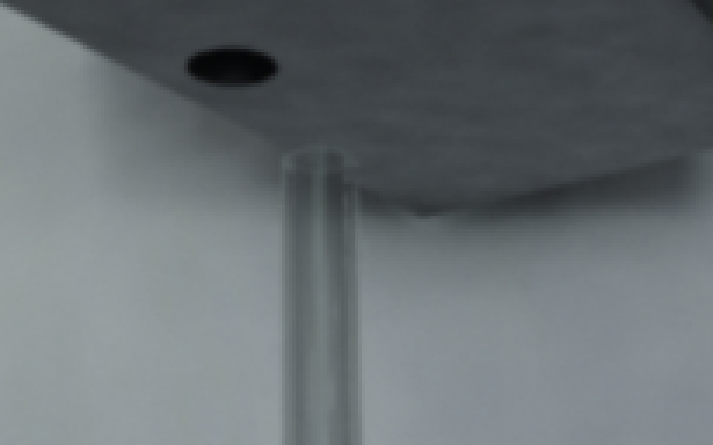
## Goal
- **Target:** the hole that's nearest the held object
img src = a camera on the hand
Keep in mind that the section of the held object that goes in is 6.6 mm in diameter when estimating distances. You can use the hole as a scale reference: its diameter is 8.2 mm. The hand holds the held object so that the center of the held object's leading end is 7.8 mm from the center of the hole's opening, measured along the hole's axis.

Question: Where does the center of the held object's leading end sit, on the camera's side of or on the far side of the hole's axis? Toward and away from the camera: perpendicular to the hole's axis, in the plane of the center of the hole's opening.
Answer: far side

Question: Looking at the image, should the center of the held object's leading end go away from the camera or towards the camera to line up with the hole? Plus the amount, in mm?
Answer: towards, 2.6 mm

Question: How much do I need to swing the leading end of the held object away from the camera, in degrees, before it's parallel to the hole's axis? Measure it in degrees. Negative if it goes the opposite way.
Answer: 0
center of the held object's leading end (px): [318, 159]
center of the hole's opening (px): [232, 67]
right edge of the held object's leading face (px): [355, 159]
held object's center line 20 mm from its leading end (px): [321, 380]
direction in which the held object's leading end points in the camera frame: [-0.06, -0.90, 0.43]
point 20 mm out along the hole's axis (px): [226, 282]
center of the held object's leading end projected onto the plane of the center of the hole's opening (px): [318, 80]
